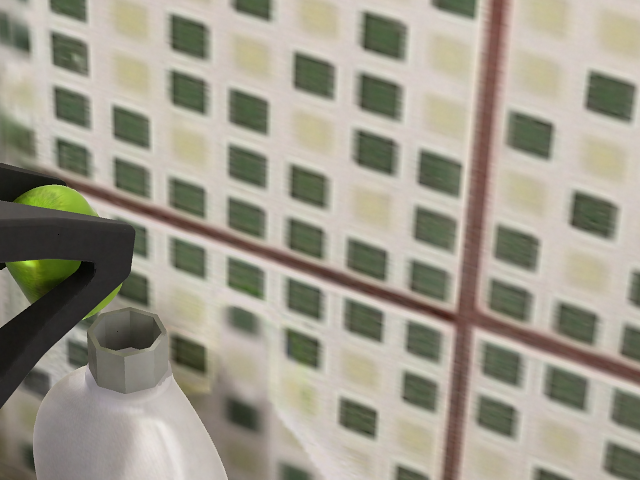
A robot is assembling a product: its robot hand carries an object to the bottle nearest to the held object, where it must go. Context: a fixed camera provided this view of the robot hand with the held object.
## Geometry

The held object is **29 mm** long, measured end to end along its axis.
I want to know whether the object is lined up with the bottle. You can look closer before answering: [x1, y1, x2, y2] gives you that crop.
[0, 130, 290, 420]
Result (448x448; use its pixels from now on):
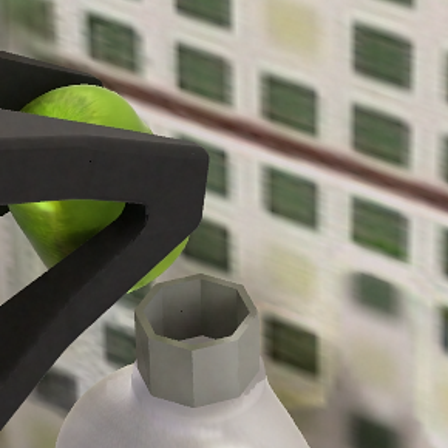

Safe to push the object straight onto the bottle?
No. Swing the object's rear end 19° right and 12° farther from the camera, pivoting on its leading end. Move the object 12.3 mm right and 3.9 mm farther from the camera. Then guide it straight on.
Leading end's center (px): (120, 236)
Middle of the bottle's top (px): (196, 311)
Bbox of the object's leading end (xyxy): [47, 173, 194, 299]
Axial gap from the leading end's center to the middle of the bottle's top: 19.8 mm
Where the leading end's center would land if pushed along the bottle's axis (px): (125, 328)
